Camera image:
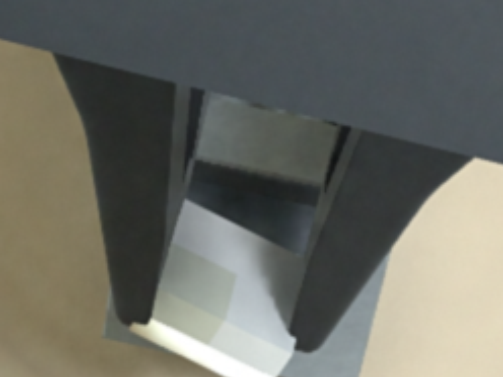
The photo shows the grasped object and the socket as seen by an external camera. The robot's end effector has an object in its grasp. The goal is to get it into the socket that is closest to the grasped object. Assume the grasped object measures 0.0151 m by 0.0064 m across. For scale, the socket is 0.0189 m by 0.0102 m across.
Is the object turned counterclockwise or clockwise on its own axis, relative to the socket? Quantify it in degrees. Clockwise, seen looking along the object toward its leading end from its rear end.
clockwise, 18 degrees
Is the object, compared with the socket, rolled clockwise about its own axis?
yes
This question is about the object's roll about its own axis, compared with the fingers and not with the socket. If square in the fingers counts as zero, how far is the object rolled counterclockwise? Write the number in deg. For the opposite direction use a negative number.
-16
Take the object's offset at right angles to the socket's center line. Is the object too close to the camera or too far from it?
Too close
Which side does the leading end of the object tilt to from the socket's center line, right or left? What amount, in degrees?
0 degrees
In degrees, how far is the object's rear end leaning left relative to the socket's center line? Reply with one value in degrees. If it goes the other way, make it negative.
0
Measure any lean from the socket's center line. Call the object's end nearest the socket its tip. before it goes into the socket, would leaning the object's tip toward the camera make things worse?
no
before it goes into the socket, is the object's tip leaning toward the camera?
no
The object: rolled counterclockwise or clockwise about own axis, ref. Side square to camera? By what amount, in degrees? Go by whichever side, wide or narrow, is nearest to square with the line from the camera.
clockwise, 15 degrees
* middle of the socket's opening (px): [254, 209]
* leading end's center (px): [234, 251]
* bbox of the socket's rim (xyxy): [166, 155, 345, 261]
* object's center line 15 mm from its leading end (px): [211, 341]
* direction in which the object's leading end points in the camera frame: [0.11, -0.56, 0.82]
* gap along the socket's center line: 17.5 mm
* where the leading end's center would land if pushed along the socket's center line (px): [260, 151]
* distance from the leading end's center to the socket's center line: 8.2 mm
